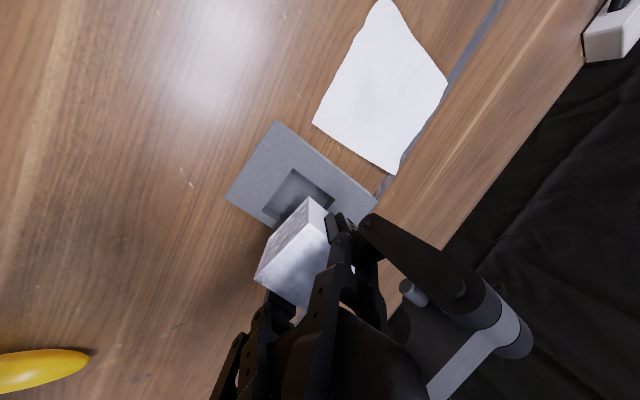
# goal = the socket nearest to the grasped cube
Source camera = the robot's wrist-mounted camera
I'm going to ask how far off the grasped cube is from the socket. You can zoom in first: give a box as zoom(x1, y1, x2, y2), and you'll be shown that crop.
zoom(210, 110, 410, 310)
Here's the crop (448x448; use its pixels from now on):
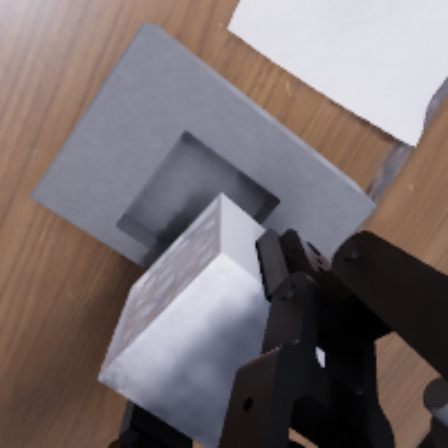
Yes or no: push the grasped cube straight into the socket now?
No. Twist the grasped cube 5 deg counterclockwise, as seen from its back end. Shift the grasped cube 13 mm left and 15 mm towards the camera. Then push it straight in.
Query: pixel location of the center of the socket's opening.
(197, 213)
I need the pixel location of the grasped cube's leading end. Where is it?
(224, 280)
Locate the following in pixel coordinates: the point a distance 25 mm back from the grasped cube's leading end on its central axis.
(224, 316)
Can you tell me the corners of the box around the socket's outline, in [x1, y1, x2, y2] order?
[114, 129, 281, 286]
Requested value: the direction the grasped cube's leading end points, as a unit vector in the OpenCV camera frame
[-0.06, -0.33, 0.94]
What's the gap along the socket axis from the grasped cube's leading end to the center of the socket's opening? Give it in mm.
Unclear from this far: about 22 to 42 mm. A closer look would help.
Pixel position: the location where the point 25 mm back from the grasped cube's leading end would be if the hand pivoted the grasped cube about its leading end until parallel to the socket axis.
(224, 317)
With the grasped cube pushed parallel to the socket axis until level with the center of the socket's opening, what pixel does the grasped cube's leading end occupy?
(224, 245)
